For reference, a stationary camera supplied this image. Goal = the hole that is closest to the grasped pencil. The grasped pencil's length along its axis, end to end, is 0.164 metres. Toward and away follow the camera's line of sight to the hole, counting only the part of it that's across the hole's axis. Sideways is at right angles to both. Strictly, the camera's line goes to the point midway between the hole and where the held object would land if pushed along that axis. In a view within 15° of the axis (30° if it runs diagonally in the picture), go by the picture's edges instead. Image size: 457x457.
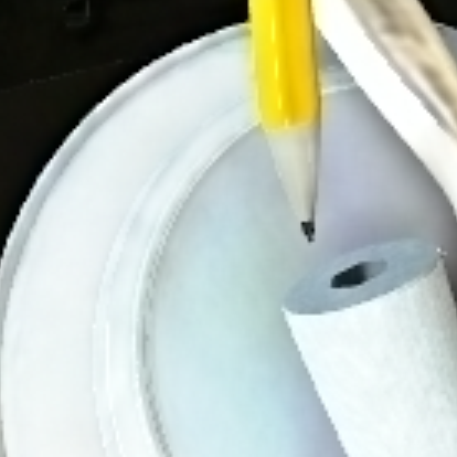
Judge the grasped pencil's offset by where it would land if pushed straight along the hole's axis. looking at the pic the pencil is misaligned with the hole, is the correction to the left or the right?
to the right
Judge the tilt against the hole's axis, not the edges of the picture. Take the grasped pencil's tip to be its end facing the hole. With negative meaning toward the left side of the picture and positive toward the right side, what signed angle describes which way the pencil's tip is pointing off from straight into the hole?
-8.6°
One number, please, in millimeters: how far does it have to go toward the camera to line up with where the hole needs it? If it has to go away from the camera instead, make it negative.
-5 mm
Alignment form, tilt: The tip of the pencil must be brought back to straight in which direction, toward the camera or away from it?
The tip must be brought back 4.8° away from the camera.
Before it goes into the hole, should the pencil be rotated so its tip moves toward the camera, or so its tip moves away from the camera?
It should be rotated so its tip moves away from the camera.
